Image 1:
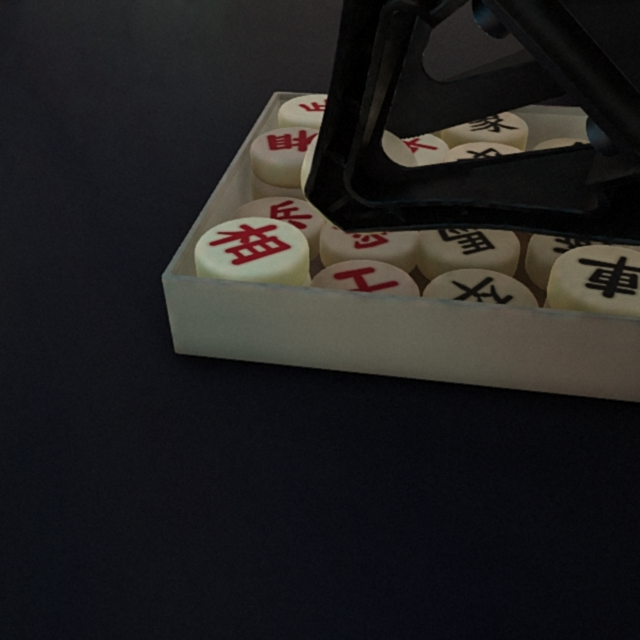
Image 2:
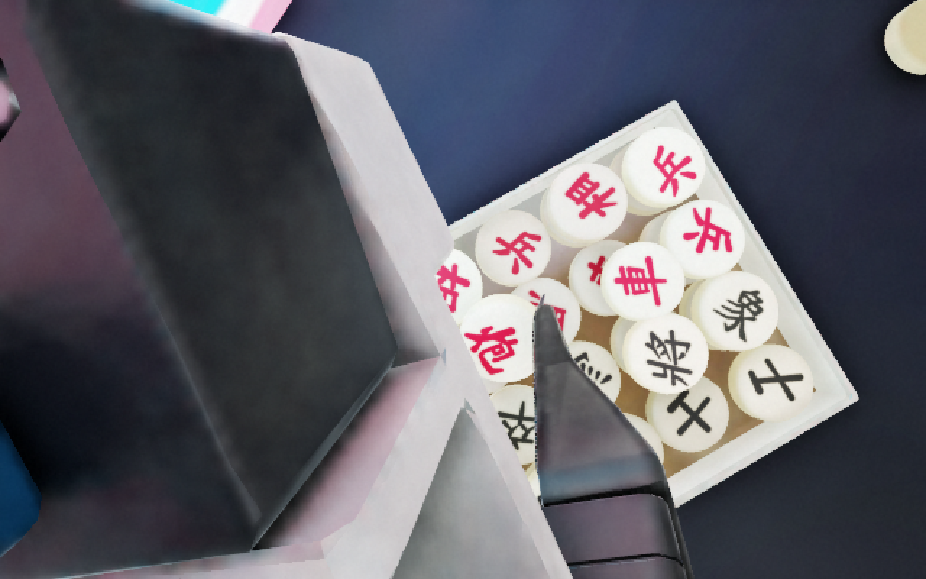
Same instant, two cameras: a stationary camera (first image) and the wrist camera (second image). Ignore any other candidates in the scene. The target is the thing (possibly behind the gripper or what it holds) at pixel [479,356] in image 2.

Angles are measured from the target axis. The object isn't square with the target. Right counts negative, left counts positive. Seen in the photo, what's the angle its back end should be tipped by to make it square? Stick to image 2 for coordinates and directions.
-9°

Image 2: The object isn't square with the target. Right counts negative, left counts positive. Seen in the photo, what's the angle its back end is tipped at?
9°

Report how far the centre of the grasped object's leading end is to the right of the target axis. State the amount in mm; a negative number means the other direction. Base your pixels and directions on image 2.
7.4

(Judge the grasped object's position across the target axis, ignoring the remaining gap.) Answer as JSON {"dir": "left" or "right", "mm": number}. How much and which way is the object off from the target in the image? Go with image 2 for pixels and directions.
{"dir": "right", "mm": 7.4}

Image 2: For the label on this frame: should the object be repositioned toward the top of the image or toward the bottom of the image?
Bottom

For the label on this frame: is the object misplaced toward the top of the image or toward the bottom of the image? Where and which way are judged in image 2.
Top

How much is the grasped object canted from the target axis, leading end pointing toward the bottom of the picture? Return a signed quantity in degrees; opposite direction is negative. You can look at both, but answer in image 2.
-25
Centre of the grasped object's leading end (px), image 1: (355, 190)
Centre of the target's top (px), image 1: (363, 287)
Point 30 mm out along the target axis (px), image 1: (367, 168)
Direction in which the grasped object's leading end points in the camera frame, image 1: [-0.22, 0.46, 0.86]
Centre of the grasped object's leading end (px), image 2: (504, 332)
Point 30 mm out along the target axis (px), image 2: (482, 360)
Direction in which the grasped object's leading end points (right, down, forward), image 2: [0.17, -0.35, 0.92]
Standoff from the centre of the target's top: 19.4 mm
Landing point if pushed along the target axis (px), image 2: (500, 332)
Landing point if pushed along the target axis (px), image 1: (353, 261)

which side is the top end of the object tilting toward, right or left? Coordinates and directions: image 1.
right

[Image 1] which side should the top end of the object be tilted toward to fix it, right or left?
left

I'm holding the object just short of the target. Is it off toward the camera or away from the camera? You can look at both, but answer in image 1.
It's off away from the camera.

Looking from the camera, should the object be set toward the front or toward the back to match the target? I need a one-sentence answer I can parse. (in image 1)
It should be set toward the front.
